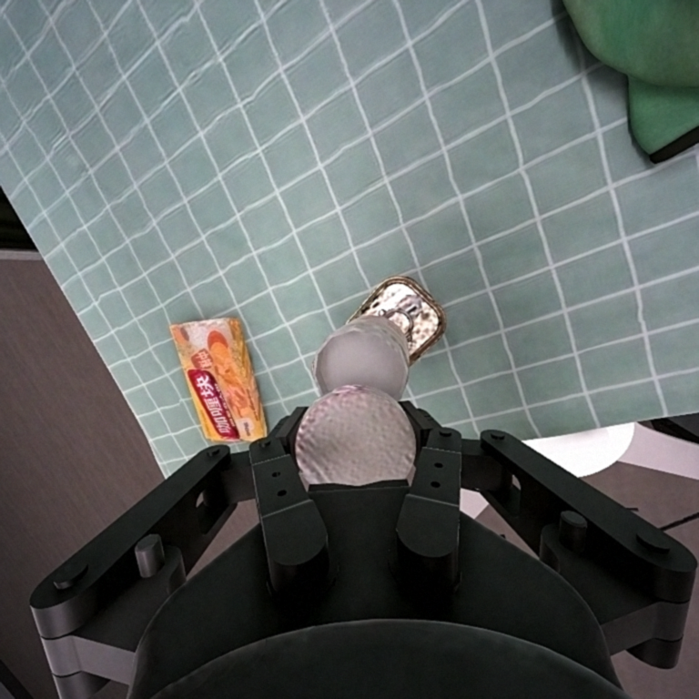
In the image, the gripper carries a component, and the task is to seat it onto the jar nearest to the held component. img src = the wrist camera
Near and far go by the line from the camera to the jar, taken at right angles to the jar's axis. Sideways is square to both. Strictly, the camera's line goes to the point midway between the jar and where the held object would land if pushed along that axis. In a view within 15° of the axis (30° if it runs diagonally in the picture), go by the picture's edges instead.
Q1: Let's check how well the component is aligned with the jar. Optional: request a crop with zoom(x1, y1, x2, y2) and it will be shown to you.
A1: zoom(210, 270, 480, 540)
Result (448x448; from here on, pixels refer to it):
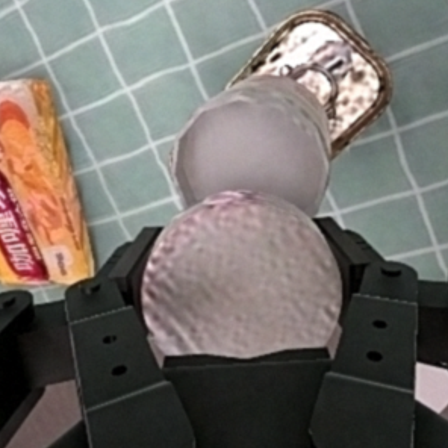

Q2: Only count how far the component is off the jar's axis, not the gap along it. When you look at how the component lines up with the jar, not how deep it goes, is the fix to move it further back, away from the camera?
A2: No

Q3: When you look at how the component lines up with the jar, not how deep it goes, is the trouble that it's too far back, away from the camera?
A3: Yes
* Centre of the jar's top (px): (245, 174)
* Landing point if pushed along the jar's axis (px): (249, 255)
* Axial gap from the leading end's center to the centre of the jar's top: 13.1 mm
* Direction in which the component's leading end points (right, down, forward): [-0.01, -0.18, 0.98]
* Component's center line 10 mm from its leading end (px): (241, 297)
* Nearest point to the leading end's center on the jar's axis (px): (235, 191)

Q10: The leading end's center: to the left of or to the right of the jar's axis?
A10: Right
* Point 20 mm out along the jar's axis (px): (229, 201)
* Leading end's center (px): (240, 279)
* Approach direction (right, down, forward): [0.24, -0.27, 0.93]

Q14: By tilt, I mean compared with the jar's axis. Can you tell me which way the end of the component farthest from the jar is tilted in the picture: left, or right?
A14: Right

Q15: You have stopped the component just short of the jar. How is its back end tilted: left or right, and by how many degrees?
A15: Right, 11°

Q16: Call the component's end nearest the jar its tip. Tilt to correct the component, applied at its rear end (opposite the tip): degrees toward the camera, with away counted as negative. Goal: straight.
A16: -11°

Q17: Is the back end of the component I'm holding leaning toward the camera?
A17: Yes.
